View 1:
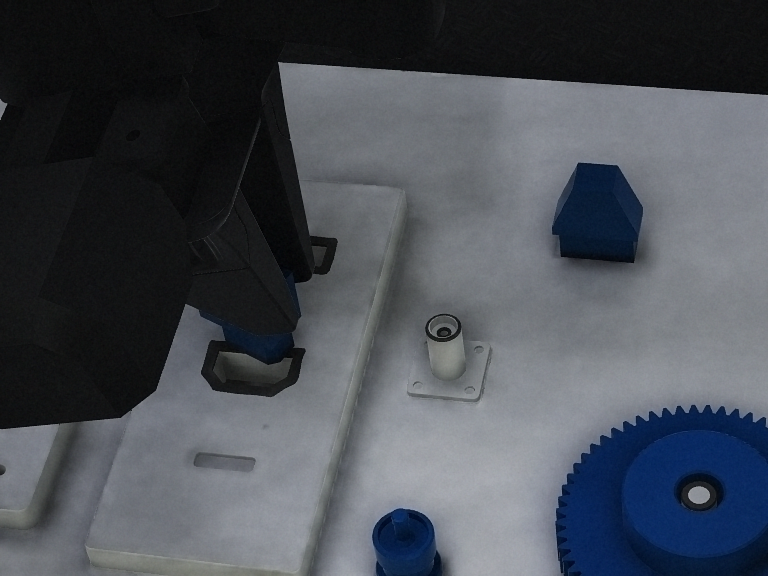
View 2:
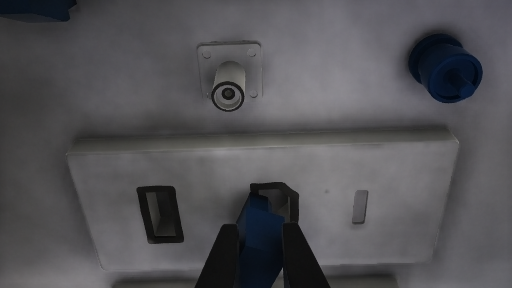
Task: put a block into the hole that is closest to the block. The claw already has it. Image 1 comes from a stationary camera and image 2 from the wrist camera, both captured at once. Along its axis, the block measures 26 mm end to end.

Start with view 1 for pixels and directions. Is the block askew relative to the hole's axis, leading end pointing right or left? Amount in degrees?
0.0°

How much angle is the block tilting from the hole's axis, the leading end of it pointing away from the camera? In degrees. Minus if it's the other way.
0.5

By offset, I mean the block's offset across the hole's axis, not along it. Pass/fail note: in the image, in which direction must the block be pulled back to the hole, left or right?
Left

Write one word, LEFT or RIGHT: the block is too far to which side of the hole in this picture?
RIGHT

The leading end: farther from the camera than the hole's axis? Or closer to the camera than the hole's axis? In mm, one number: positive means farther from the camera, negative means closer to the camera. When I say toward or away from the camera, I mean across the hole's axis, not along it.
6.5

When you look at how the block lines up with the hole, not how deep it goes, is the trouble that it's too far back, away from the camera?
Yes
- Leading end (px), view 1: (257, 343)
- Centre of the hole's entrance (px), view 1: (250, 368)
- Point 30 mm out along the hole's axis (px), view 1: (230, 284)
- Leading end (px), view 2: (252, 214)
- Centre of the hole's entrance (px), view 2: (274, 212)
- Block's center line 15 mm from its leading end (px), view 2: (252, 248)
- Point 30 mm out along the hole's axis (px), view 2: (278, 287)
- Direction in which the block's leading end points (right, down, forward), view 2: [-0.01, -0.52, 0.86]
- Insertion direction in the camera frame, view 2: [0.00, -0.52, 0.85]
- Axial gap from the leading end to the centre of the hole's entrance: 0.8 mm
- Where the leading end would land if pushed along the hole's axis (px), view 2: (252, 212)
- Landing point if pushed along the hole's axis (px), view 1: (257, 345)
